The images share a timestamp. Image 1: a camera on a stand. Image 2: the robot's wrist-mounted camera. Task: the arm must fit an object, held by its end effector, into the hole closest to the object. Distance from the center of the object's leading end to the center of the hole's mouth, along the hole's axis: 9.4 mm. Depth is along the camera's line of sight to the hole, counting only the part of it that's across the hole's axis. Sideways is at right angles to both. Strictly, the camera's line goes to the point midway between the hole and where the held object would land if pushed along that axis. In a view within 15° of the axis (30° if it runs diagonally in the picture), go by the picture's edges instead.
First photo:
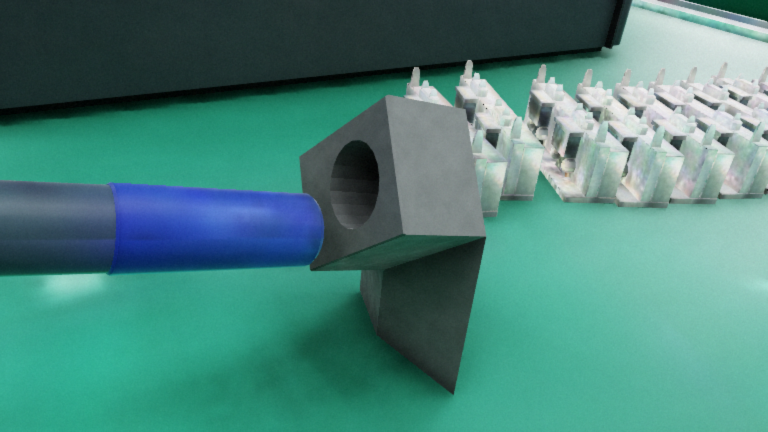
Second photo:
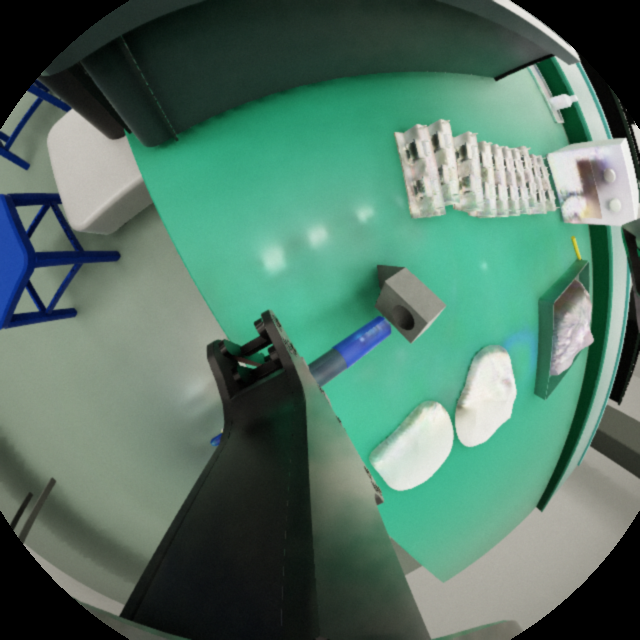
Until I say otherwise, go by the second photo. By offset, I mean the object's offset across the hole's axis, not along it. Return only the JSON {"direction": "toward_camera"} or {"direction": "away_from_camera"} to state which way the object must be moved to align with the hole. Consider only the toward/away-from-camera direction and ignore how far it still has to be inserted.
{"direction": "toward_camera"}
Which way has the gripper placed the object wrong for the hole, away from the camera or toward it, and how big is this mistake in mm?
Away from the camera, 10.5 mm.
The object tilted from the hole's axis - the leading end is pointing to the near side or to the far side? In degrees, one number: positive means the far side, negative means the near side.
-1
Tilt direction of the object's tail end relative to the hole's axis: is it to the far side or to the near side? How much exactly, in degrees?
far side, 1°
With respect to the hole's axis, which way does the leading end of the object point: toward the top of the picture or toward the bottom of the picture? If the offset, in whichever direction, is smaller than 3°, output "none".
none
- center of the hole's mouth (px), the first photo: x=353, y=184
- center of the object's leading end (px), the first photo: x=308, y=229
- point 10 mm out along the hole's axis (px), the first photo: x=315, y=181
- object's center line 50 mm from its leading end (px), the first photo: x=61, y=228
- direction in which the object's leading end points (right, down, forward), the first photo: [0.82, 0.02, 0.58]
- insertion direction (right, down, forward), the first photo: [0.81, 0.04, 0.59]
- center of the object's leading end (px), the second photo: x=384, y=325
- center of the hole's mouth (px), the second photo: x=402, y=317
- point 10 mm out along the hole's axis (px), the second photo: x=393, y=325
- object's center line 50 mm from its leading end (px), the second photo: x=329, y=365
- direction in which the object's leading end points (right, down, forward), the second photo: [0.79, -0.51, 0.34]
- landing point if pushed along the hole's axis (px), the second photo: x=392, y=318
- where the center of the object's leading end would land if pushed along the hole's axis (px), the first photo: x=343, y=230
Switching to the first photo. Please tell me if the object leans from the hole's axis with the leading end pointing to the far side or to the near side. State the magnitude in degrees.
near side, 1°
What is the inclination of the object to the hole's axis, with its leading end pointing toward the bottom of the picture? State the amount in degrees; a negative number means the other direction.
-1
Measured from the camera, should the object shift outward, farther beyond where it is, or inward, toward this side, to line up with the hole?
Inward
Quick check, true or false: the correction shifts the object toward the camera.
True
